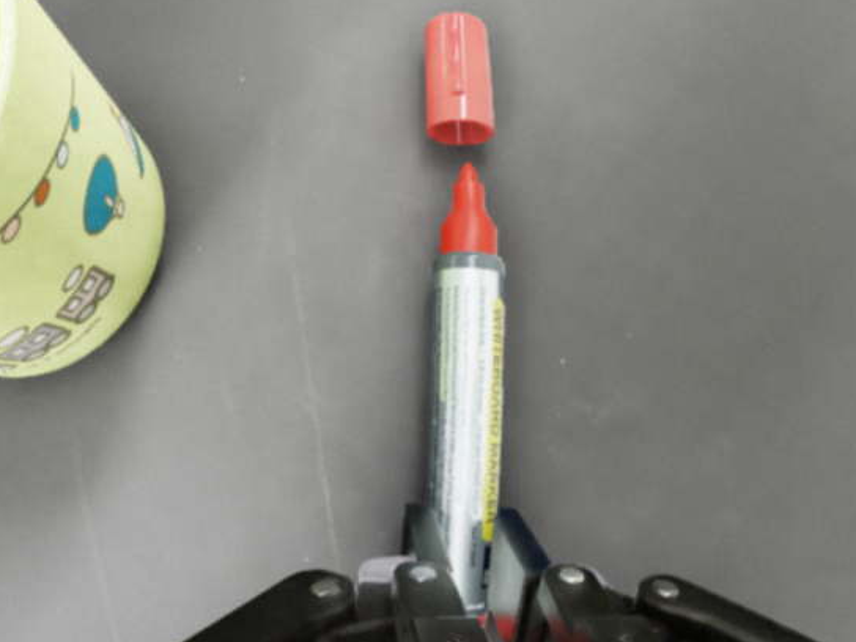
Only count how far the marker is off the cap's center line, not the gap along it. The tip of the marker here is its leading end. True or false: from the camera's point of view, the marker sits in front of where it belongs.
True

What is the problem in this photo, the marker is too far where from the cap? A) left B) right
B
